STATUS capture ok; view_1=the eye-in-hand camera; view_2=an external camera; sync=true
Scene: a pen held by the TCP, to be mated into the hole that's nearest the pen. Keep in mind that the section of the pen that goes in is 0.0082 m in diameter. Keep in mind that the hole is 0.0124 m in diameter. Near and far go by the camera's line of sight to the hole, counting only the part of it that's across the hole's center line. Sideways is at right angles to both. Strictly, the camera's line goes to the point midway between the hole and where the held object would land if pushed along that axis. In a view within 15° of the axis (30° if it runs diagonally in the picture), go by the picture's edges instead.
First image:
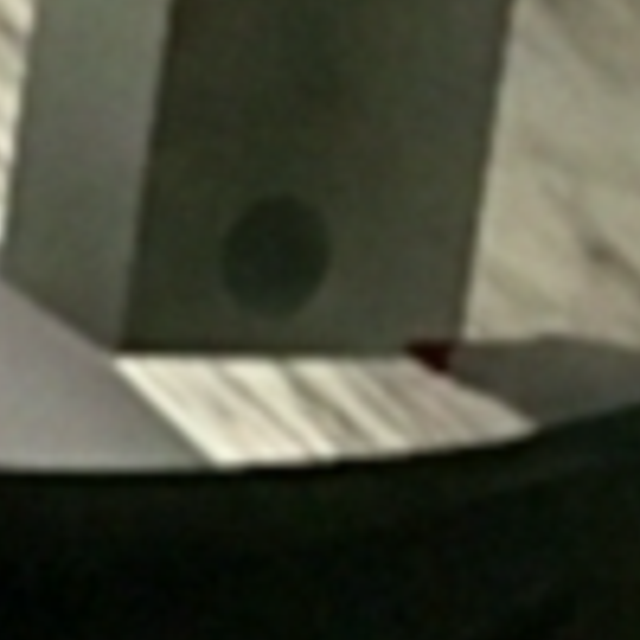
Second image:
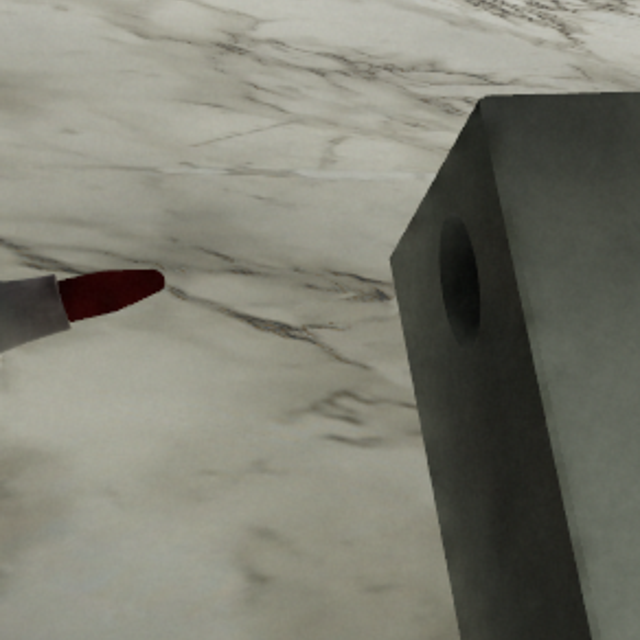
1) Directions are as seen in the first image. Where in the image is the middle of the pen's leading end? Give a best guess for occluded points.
(407, 350)

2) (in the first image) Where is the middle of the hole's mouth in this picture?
(277, 256)

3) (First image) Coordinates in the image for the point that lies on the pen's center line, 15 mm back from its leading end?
(538, 378)

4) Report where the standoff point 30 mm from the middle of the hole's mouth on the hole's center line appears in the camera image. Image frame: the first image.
(467, 341)

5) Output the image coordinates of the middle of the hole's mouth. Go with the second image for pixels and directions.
(458, 281)

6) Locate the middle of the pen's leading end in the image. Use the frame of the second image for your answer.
(164, 278)

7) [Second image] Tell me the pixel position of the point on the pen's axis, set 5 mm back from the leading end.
(93, 294)

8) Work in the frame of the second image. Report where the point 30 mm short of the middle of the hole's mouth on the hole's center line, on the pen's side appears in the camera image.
(63, 324)

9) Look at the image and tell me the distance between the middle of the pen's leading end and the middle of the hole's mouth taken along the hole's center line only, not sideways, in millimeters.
23

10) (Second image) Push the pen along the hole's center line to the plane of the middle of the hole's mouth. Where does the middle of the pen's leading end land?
(454, 251)

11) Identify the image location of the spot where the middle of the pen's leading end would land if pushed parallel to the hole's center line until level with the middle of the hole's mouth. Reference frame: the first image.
(269, 284)

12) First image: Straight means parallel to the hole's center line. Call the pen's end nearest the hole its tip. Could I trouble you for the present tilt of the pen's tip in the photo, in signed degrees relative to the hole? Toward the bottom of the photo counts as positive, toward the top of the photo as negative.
+9°

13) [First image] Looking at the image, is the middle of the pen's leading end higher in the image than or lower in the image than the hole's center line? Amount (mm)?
3 mm lower

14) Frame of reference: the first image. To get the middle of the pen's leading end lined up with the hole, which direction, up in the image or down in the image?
Up

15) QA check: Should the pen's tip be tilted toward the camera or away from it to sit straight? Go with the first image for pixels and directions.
The tip should be tilted 5° away from the camera.

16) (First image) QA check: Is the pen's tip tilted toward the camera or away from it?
The tip is tilted 5° toward the camera.

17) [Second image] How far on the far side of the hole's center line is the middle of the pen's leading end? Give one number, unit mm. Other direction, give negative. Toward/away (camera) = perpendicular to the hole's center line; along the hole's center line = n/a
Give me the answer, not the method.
0

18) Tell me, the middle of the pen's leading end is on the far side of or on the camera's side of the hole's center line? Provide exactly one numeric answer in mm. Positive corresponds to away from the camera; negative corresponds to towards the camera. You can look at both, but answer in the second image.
0
